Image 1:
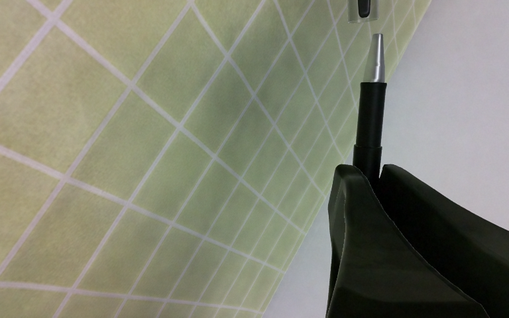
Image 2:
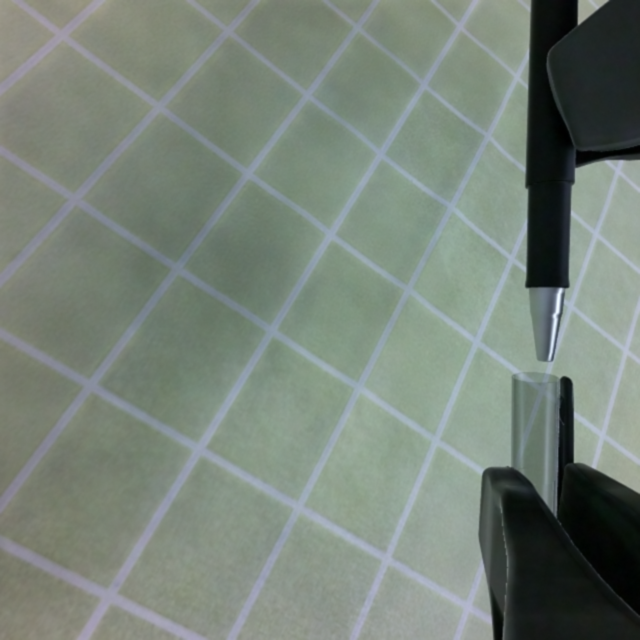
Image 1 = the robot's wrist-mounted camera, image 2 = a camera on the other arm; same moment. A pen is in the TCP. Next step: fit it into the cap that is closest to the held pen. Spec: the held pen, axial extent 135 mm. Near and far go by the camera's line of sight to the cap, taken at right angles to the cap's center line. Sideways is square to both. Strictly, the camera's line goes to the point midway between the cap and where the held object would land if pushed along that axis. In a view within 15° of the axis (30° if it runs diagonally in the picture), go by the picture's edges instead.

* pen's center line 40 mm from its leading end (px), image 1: x=367, y=155
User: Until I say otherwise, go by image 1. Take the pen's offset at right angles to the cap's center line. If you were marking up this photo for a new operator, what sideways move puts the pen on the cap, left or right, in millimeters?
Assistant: Left, 4.5 mm
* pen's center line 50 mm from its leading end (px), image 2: x=551, y=121
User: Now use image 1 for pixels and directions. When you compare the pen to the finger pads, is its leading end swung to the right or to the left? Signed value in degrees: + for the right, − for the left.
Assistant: 0
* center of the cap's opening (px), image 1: x=363, y=20
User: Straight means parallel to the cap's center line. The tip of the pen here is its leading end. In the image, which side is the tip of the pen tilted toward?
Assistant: Right
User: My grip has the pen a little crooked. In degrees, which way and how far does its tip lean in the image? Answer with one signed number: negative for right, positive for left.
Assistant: -5°
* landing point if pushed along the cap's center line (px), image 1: x=377, y=19
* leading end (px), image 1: x=377, y=34
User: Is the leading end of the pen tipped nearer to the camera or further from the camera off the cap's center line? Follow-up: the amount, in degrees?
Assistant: further, 3°
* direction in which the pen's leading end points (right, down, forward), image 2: [-0.01, 1.00, 0.03]
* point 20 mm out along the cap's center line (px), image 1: x=364, y=83
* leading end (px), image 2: x=544, y=361
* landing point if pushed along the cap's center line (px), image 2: x=544, y=382
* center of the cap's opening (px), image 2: x=535, y=377
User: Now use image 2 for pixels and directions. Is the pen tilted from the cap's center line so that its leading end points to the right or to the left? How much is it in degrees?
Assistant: 0°
